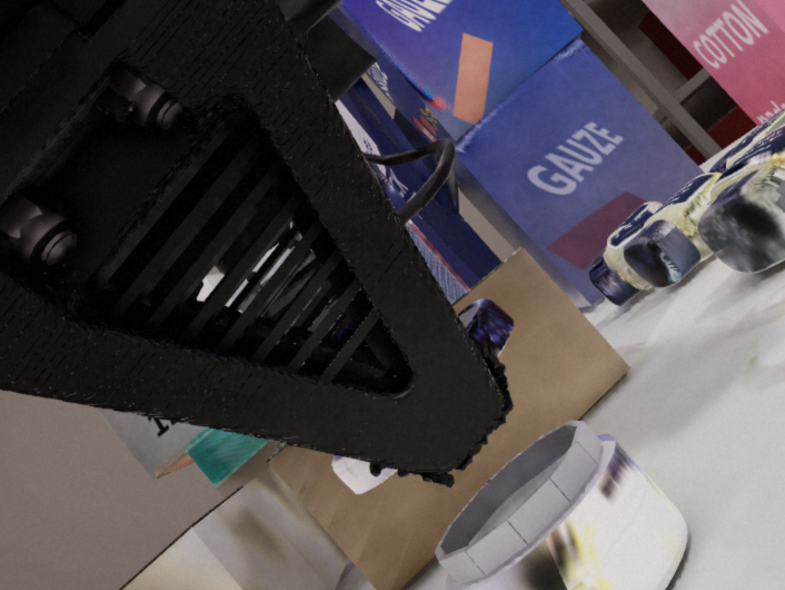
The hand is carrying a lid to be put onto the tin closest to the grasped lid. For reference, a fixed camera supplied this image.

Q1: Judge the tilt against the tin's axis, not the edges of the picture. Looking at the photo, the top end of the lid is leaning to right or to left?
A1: left
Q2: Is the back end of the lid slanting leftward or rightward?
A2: It slants leftward.
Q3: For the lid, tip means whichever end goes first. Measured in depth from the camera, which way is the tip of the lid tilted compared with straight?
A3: Away from the camera
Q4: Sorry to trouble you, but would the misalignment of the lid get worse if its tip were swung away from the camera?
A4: Yes
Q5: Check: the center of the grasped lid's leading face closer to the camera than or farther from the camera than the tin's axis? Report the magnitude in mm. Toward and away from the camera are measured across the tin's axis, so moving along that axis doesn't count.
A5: 0.6 mm farther
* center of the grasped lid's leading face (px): [435, 403]
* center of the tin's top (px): [507, 486]
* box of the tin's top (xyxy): [435, 419, 582, 560]
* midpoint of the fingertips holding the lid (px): [466, 421]
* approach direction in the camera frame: [0.66, 0.75, -0.07]
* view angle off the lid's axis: 81 degrees
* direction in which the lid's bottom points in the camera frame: [0.73, 0.69, 0.05]
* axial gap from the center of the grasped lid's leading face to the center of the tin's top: 19.5 mm
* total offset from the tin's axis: 0.7 mm
